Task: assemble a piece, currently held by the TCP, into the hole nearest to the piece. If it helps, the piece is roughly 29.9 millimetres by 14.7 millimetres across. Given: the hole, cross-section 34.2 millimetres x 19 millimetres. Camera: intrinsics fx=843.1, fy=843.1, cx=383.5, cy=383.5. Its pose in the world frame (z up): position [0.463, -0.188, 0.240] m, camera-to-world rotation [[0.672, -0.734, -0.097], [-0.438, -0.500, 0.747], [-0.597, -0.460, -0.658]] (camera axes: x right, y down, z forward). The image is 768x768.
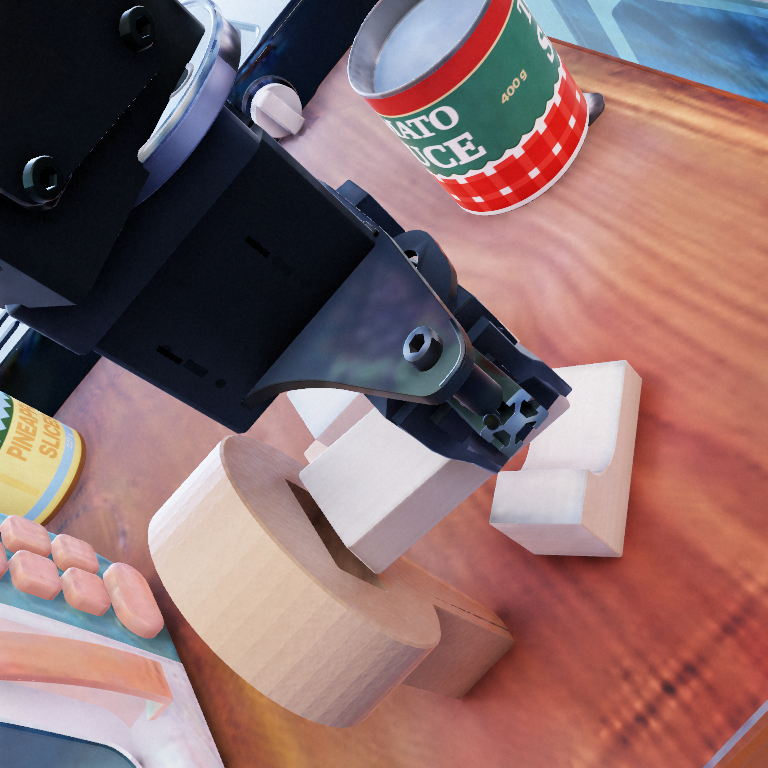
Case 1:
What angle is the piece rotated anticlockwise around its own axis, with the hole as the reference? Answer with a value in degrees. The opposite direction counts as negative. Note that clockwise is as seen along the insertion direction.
-1

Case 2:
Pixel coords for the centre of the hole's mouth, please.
(334, 533)

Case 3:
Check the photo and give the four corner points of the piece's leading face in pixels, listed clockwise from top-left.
(295, 473), (326, 503), (378, 577), (346, 548)

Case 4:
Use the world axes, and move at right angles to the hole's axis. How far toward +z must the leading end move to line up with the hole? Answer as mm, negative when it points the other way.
-2.3

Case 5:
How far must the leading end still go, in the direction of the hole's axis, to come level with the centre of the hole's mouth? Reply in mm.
2.4 mm

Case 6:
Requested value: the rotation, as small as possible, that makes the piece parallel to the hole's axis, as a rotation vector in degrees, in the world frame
[0, -10, -2]

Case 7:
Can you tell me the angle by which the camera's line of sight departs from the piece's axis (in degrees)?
84 deg

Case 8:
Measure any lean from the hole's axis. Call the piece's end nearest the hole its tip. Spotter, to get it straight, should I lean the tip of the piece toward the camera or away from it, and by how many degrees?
Away from the camera, 9°

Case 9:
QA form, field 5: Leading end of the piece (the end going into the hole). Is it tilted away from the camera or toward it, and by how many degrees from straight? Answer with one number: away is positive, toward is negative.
-9°

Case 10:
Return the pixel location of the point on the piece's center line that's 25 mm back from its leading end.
(414, 456)

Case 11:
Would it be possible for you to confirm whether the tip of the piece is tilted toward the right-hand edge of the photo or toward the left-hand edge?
It is tilted toward the left-hand edge.

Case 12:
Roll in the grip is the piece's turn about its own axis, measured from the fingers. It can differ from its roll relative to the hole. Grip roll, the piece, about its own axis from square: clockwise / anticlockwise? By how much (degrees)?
0 deg

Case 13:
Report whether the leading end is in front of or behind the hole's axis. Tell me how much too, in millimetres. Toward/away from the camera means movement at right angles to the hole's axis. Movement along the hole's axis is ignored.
in front, 1.9 mm

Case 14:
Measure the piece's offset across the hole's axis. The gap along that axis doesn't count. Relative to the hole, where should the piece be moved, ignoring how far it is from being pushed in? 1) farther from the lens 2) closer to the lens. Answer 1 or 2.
1

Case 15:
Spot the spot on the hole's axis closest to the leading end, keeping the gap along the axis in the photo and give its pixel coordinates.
(341, 526)

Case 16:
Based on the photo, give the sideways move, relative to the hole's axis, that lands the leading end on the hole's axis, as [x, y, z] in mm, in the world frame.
[0.0, 0.3, -2.3]

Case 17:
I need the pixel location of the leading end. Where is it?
(335, 524)

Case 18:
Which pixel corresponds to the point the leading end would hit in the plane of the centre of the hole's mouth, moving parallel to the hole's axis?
(329, 531)

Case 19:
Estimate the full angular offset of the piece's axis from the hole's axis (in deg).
11 deg
